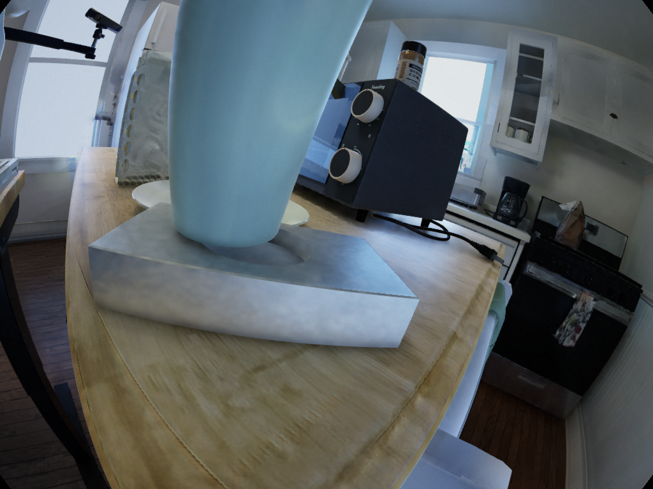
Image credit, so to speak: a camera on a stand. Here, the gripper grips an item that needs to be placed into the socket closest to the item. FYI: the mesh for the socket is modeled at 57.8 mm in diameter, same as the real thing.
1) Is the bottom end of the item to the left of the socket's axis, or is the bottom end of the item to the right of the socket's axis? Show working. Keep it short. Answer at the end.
Leading end at x=225, y=222, socket at x=256, y=239
Gap along the axis ≈ 4.4 mm
Pushed straight in, it lands at x=224, y=230
Its miss has a component of 32.5 px to the left
Scale that way ≈ 1.97 px/mm
Offset = 32.5 / 1.97 = 16.5 mm
Answer: left
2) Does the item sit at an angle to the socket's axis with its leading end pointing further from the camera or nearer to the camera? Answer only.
further
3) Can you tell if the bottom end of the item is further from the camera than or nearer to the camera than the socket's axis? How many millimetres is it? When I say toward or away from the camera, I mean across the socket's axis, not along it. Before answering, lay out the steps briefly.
Leading end at x=225, y=222, socket at x=256, y=239
Gap along the axis ≈ 4.4 mm
Pushed straight in, it lands at x=224, y=230
Its miss has a component of 4.0 px further from the camera
Scale that way ≈ 0.65 px/mm
Offset = 4.0 / 0.65 = 6.2 mm
Answer: further, 6.2 mm
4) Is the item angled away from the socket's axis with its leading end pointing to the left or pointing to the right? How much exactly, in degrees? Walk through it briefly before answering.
Leading end at x=225, y=222
50 mm back along its center line: x=241, y=122
If it were straight, that would be at x=244, y=122
The difference has a component of 2.3 px to the left
At about 2.12 px/mm, that's 2.3 / 2.12 = 1.1 mm
Its top leans asin(1.1 / 50) = 1° that way, so its leading end points to the right
Answer: right, 1 degree
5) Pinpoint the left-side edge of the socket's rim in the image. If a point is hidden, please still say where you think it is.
x=199, y=230
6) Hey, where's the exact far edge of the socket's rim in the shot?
x=255, y=222
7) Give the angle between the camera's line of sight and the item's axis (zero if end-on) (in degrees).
67 degrees
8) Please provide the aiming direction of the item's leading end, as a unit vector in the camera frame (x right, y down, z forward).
[-0.24, 0.88, 0.40]
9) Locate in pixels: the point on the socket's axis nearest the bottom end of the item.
x=257, y=231
